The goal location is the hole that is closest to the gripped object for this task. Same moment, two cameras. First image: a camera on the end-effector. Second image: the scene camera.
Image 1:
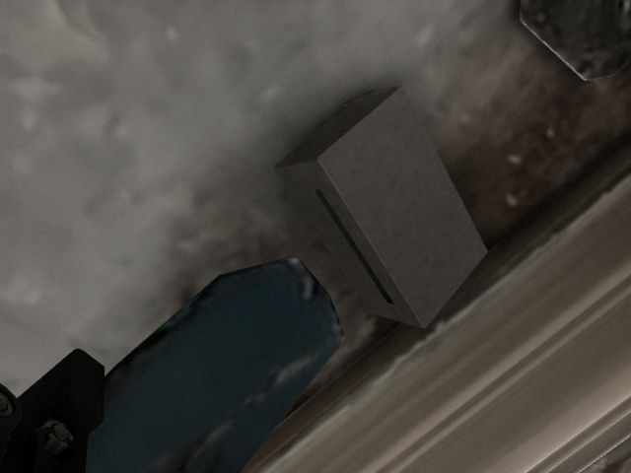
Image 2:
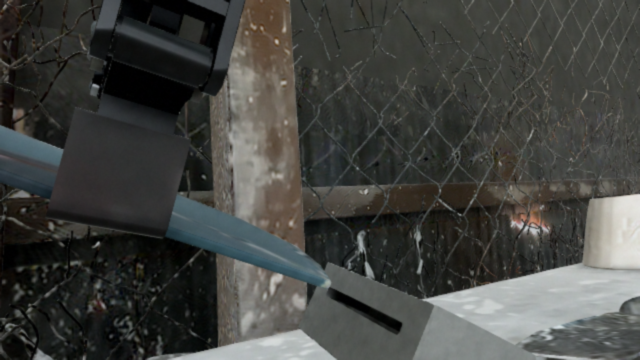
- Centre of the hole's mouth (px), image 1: (356, 249)
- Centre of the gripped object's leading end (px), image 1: (320, 282)
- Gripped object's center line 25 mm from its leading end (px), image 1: (247, 357)
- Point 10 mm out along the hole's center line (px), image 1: (332, 274)
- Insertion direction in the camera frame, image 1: [0.67, -0.63, 0.38]
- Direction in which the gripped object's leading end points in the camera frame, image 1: [0.69, -0.66, 0.30]
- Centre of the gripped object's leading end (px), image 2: (314, 263)
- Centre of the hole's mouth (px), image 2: (358, 307)
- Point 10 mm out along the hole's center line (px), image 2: (329, 293)
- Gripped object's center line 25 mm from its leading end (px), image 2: (231, 232)
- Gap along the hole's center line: 16.2 mm
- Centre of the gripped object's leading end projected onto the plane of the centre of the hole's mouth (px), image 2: (360, 286)
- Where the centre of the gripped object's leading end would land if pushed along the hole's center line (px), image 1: (361, 241)
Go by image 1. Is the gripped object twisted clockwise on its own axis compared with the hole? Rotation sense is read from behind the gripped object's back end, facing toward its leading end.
Yes
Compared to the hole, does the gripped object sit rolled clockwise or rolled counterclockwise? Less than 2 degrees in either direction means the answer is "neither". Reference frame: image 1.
Clockwise
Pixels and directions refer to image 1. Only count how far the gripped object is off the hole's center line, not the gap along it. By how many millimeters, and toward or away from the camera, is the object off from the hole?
6.3 mm toward the camera.
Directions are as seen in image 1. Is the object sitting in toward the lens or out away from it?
in
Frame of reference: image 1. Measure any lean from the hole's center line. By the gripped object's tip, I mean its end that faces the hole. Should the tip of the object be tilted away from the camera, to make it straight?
Yes
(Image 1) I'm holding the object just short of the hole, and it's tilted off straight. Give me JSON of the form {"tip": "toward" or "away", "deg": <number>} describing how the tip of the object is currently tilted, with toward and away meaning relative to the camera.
{"tip": "toward", "deg": 5}
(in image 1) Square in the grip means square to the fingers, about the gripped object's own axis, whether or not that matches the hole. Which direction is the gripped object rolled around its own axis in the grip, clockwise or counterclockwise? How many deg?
6 degrees clockwise
